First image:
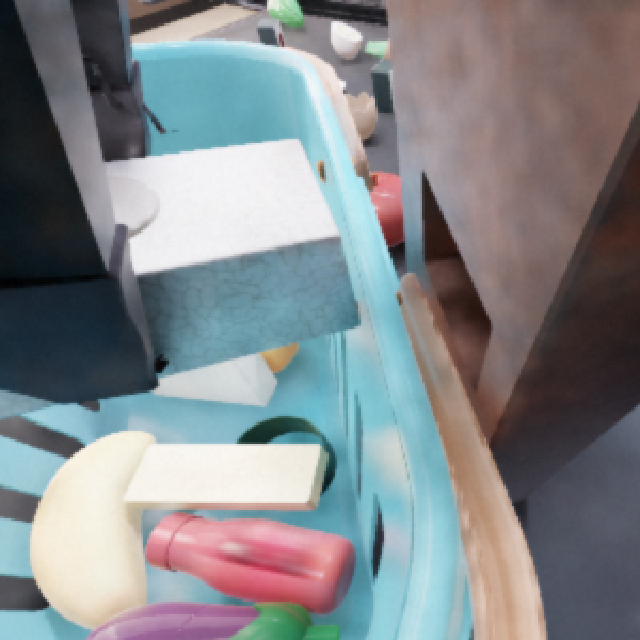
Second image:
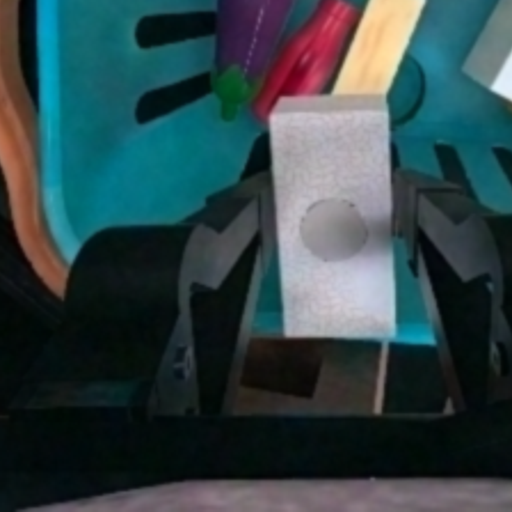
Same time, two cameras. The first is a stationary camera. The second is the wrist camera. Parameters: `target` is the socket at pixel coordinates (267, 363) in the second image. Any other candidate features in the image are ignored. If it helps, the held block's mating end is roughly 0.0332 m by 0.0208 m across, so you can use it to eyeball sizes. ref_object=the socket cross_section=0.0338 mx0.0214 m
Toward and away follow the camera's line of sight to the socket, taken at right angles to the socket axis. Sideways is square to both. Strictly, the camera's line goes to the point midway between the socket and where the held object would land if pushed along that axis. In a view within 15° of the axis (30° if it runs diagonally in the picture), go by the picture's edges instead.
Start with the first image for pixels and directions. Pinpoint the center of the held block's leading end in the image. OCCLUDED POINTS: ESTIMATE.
(331, 233)
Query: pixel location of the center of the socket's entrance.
(450, 286)
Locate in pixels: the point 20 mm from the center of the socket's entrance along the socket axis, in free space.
(336, 311)
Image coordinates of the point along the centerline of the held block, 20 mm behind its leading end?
(223, 254)
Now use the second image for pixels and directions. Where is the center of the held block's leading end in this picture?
(340, 315)
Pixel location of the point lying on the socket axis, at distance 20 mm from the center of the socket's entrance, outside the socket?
(268, 305)
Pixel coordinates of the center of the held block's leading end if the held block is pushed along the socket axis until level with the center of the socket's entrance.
(339, 366)
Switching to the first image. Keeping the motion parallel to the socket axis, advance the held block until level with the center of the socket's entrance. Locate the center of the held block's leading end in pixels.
(415, 218)
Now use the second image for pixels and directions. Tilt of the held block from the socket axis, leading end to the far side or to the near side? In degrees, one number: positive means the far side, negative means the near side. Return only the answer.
1
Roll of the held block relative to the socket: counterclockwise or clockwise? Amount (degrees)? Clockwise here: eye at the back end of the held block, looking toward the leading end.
7° counterclockwise
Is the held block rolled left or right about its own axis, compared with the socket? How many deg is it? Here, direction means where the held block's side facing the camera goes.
7° right
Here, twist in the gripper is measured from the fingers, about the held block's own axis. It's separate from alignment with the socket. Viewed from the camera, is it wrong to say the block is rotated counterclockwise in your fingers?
Yes
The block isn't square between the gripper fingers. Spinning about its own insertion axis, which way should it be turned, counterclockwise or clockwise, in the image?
counterclockwise
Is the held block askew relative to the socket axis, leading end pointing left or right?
Right
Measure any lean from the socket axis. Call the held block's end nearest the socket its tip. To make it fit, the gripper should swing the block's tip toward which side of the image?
Left
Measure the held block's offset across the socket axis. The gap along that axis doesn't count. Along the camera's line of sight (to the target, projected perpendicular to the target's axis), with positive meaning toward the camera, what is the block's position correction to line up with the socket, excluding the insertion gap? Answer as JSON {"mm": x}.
{"mm": -1.0}
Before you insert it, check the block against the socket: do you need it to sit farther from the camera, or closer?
Farther
